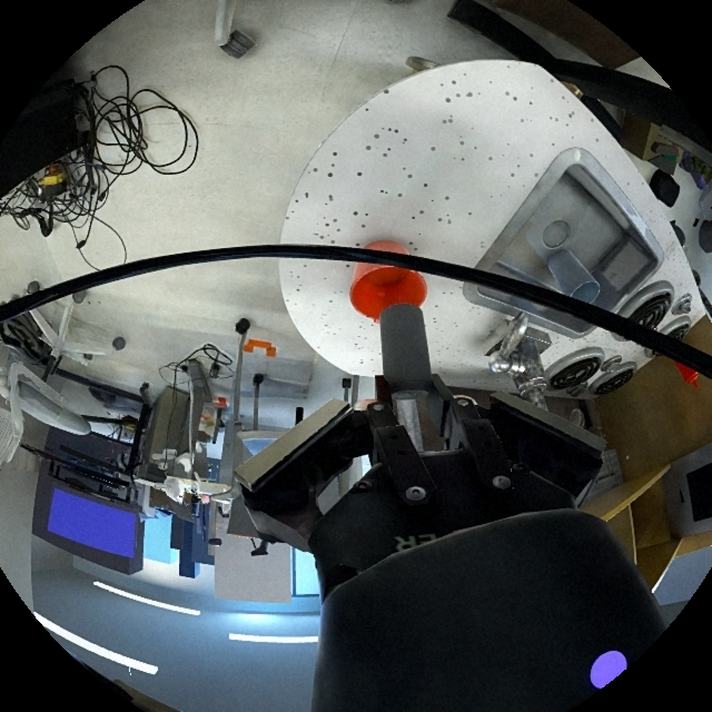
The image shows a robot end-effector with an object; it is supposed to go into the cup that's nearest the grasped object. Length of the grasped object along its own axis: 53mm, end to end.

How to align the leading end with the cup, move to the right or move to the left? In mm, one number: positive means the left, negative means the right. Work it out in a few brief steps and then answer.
Leading end at [400, 313], cup at [388, 295]
Gap along the axis ≈ 28.9 mm
Pushed straight in, it lands at [395, 282]
Its miss has a component of 8.3 px to the right
Scale that way ≈ 1.39 px/mm
Offset = 8.3 / 1.39 = 6.0 mm
Final answer: 6.0
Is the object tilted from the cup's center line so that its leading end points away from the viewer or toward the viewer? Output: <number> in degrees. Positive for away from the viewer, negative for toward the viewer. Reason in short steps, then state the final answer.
Leading end at [400, 313]
50 mm back along its center line: [408, 389]
If it were straight, that would be at [412, 383]
The difference has a component of 7.1 px away from the viewer
At about 0.8 px/mm, that's 7.1 / 0.8 = 8.9 mm
Its rear end leans asin(8.9 / 50) = 10° that way, so its leading end points toward the viewer
Final answer: -10
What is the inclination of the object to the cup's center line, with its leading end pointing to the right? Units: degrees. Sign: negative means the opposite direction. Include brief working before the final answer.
Leading end at [400, 313]
50 mm back along its center line: [408, 389]
If it were straight, that would be at [412, 383]
The difference has a component of 4.2 px to the left
At about 1.81 px/mm, that's 4.2 / 1.81 = 2.3 mm
Its rear end leans asin(2.3 / 50) = 3° that way, so its leading end points to the right
Final answer: 3
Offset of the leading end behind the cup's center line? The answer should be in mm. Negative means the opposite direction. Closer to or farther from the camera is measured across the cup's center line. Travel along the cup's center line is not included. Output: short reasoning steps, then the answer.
Leading end at [400, 313], cup at [388, 295]
Gap along the axis ≈ 28.9 mm
Pushed straight in, it lands at [395, 282]
Its miss has a component of 11.5 px toward the viewer
Scale that way ≈ 1.0 px/mm
Offset = 11.5 / 1.0 = 11.5 mm
Final answer: -11.5
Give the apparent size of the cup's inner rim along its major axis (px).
73 px
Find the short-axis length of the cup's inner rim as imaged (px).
52 px
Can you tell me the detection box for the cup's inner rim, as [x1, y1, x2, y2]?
[352, 267, 424, 319]
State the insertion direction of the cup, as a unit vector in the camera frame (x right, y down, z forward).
[-0.03, -0.84, 0.55]
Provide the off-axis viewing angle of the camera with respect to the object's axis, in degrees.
59 degrees
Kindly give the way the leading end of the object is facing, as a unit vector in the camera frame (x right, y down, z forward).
[-0.03, -0.92, 0.38]
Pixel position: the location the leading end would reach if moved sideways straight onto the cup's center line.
[393, 325]
